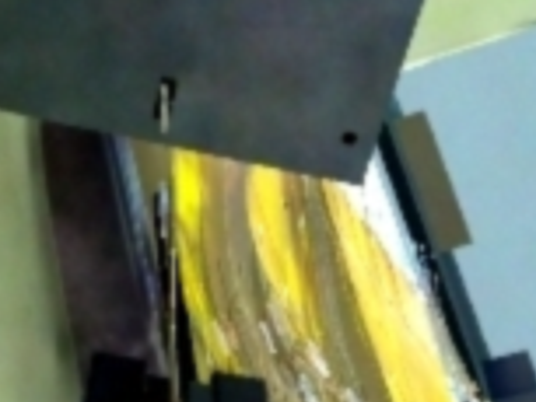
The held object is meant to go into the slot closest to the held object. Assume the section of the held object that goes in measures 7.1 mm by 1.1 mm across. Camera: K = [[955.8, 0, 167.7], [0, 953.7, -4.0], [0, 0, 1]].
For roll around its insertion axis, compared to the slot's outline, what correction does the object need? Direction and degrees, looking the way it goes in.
Clockwise 12°

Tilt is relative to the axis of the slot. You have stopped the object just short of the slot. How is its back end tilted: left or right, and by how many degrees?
Right, 5°

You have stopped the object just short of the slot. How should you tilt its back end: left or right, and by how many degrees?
Left, 5°
